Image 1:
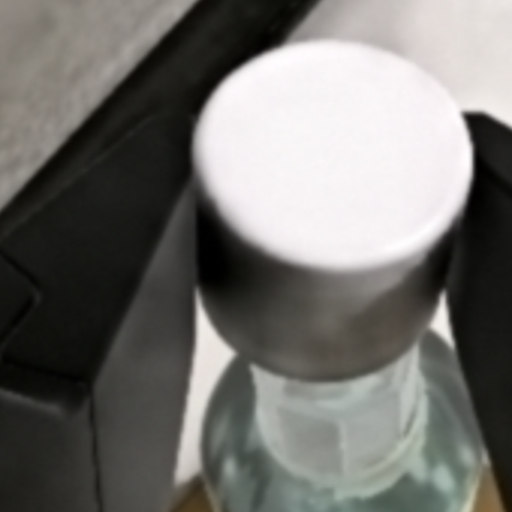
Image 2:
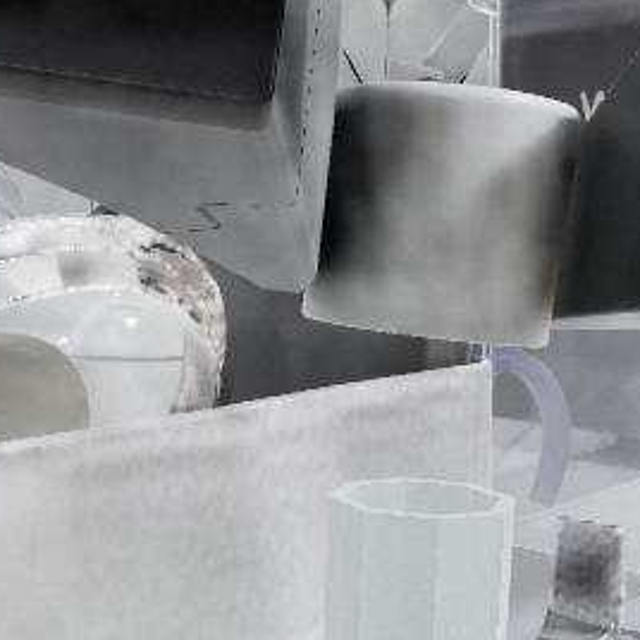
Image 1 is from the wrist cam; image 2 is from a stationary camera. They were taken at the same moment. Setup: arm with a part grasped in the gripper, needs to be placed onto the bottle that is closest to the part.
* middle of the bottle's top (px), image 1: [333, 344]
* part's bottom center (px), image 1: [319, 273]
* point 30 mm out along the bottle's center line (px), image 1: [321, 195]
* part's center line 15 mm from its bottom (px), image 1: [329, 185]
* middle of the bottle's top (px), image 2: [422, 496]
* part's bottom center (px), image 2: [422, 330]
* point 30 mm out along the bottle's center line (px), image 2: [438, 180]
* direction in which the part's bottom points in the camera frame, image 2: [-0.12, 0.98, 0.17]
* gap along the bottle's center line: 16 mm
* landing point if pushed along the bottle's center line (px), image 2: [413, 496]
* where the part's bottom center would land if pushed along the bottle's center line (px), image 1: [326, 344]

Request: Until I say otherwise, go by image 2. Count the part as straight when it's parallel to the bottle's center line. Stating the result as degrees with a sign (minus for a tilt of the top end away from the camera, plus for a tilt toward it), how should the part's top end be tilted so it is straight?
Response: +1.7°

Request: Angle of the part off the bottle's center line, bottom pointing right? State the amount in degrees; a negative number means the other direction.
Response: -5.6

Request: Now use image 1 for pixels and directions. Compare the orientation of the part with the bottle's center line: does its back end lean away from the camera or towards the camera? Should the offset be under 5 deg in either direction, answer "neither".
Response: neither
